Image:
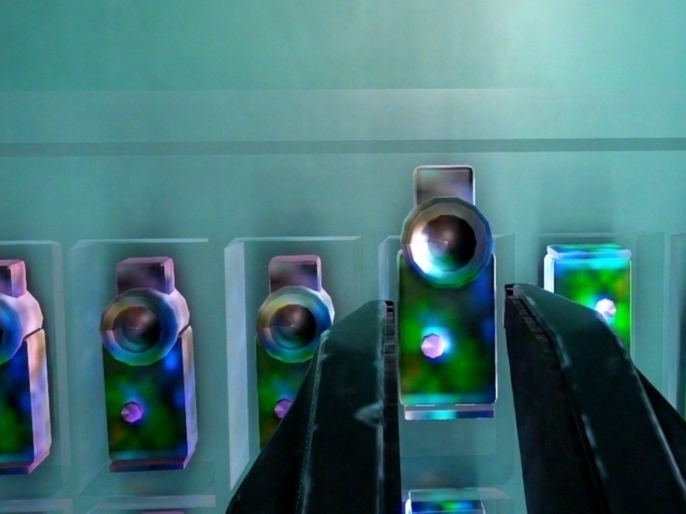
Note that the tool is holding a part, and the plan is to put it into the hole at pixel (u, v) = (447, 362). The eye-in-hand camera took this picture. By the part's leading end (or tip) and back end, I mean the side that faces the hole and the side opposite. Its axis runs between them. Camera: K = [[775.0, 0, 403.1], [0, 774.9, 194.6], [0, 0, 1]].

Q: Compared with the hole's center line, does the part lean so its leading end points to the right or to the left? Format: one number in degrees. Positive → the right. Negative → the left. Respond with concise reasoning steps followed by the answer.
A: Leading end at (443, 283)
10 mm back along its center line: (448, 295)
If it were straight, that would be at (450, 298)
The difference has a component of 1.9 px to the left
At about 7.87 px/mm, that's 1.9 / 7.87 = 0.2 mm
Its back end leans asin(0.2 / 10) = 1° that way, so its leading end points to the right
=> 1
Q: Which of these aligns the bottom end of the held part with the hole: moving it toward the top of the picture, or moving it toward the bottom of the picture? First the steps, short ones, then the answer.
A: Leading end at (443, 283), hole at (447, 362)
Gap along the axis ≈ 13.8 mm
Pushed straight in, it lands at (435, 267)
Its miss has a component of 94.9 px toward the top of the picture
Scale that way ≈ 6.24 px/mm
Offset = 94.9 / 6.24 = 15.2 mm
=> Down
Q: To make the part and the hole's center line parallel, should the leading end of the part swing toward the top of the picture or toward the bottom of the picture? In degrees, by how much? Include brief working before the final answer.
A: Leading end at (443, 283)
10 mm back along its center line: (448, 295)
If it were straight, that would be at (450, 298)
The difference has a component of 3.6 px toward the top of the picture
At about 7.8 px/mm, that's 3.6 / 7.8 = 0.5 mm
Its back end leans asin(0.5 / 10) = 3° that way, so its leading end points toward the bottom of the picture
=> Up, 3°
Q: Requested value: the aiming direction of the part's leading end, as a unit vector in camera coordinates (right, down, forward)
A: [-0.02, -0.03, 1.00]
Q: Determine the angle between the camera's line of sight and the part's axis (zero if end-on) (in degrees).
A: 9°
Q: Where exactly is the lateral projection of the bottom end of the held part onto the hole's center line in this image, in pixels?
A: (456, 390)
